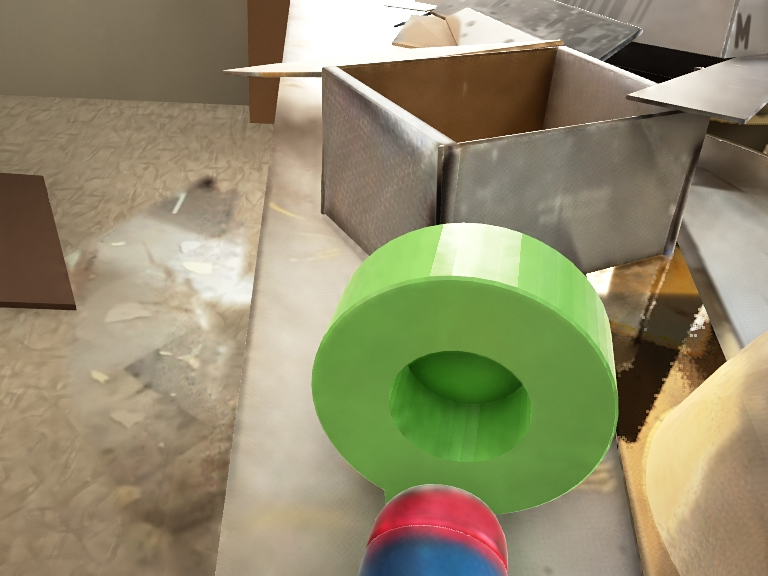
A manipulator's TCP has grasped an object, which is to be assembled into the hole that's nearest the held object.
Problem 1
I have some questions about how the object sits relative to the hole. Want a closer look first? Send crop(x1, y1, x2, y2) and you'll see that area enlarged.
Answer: crop(320, 216, 680, 576)
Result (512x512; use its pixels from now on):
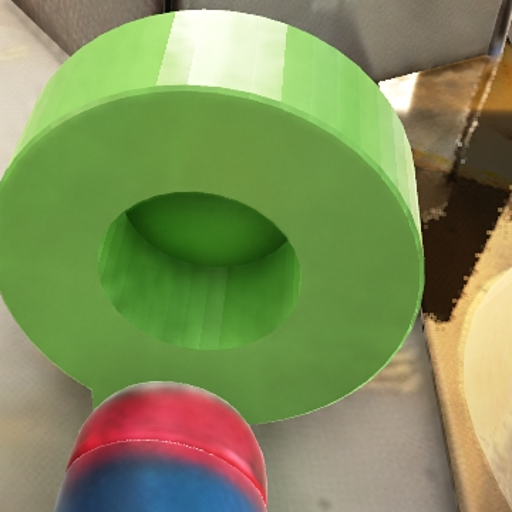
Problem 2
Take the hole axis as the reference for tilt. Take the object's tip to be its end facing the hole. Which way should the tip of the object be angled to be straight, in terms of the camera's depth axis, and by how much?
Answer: Away from the camera, 4°
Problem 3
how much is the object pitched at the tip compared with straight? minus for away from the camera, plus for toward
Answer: +4°
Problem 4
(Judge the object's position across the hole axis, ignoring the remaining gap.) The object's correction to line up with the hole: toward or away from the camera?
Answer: Toward
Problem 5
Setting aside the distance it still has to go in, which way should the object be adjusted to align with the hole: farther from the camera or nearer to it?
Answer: Nearer
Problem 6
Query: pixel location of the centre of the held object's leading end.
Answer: (173, 427)
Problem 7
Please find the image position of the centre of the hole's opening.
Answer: (197, 274)
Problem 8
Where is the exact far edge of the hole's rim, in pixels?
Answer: (185, 347)
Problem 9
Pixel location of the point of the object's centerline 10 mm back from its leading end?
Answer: (164, 491)
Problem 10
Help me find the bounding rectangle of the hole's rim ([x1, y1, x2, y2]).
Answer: [98, 191, 301, 349]
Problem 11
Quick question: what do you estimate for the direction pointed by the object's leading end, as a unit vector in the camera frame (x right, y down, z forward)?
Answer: [0.18, -0.58, 0.80]
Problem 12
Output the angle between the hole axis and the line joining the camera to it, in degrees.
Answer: 41°
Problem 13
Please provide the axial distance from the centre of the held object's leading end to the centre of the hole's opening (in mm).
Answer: 29.9 mm
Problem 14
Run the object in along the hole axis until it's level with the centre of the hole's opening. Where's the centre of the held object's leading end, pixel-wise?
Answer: (197, 282)
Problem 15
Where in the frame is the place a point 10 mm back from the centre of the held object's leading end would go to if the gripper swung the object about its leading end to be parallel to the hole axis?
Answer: (164, 487)
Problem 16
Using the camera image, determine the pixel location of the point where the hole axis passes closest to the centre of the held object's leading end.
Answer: (174, 418)
